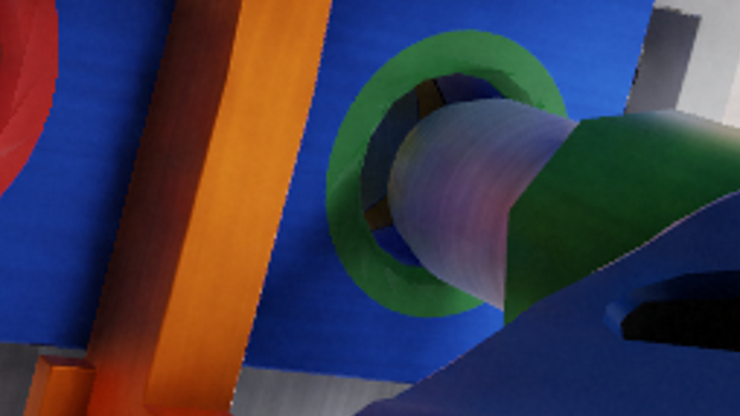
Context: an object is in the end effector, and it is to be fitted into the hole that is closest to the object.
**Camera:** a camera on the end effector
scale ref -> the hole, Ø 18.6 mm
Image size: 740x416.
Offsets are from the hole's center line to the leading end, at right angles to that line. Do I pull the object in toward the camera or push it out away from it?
Push it out away from the camera, 2 mm.

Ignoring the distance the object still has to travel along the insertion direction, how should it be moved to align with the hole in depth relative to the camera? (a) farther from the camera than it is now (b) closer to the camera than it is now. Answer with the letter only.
a
